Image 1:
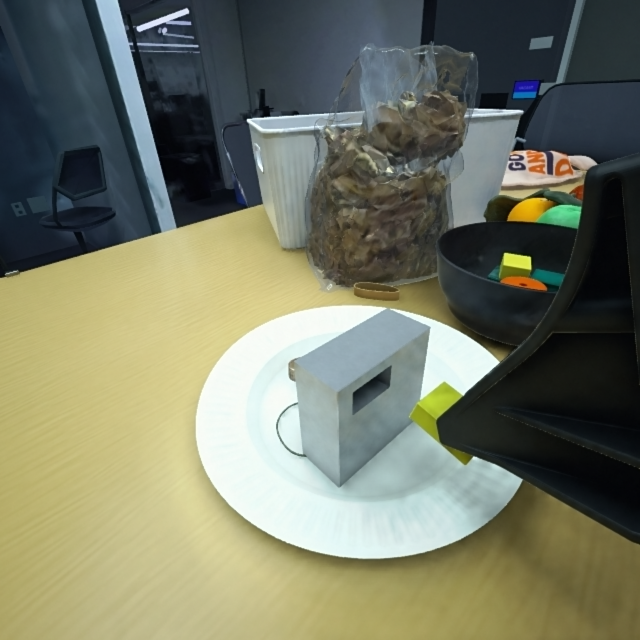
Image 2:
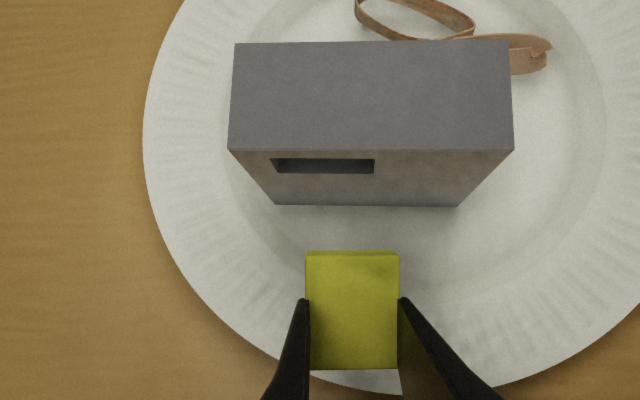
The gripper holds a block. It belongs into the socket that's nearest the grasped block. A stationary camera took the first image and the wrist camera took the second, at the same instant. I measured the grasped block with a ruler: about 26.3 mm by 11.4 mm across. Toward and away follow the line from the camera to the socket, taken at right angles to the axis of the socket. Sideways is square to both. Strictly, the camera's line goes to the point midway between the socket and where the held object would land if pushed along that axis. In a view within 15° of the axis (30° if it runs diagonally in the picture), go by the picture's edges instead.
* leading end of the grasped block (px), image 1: (426, 398)
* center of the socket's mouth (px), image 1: (372, 389)
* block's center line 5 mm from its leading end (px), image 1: (435, 404)
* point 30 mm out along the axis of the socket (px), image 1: (419, 419)
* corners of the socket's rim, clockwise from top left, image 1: (352, 392), (391, 364), (389, 387), (352, 415)
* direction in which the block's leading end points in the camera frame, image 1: [-0.67, -0.56, 0.49]
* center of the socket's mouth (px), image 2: (323, 166)
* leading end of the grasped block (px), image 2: (350, 252)
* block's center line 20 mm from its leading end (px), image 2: (350, 321)
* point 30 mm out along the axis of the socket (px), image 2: (320, 262)
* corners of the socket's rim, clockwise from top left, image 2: (268, 158), (375, 158), (373, 173), (278, 173)
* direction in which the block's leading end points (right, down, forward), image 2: [0.00, -1.00, -0.03]
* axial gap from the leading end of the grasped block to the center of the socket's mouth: 27 mm
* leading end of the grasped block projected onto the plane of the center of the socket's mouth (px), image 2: (352, 160)
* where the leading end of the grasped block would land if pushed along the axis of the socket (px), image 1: (383, 372)
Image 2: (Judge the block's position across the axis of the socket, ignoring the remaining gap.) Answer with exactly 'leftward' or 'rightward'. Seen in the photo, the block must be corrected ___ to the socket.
leftward
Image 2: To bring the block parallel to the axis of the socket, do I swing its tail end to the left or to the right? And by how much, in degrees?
1° left
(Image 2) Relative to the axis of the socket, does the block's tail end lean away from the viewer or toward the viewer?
away
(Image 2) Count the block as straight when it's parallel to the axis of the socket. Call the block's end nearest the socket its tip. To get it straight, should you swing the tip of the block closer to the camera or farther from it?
farther
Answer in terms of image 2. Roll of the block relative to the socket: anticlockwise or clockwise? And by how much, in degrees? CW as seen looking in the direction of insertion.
7° clockwise
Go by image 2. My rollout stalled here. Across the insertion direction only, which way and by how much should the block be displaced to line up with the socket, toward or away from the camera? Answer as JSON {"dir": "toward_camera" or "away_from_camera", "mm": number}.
{"dir": "away_from_camera", "mm": 7}
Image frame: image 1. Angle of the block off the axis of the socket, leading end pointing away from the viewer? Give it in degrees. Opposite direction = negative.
-11
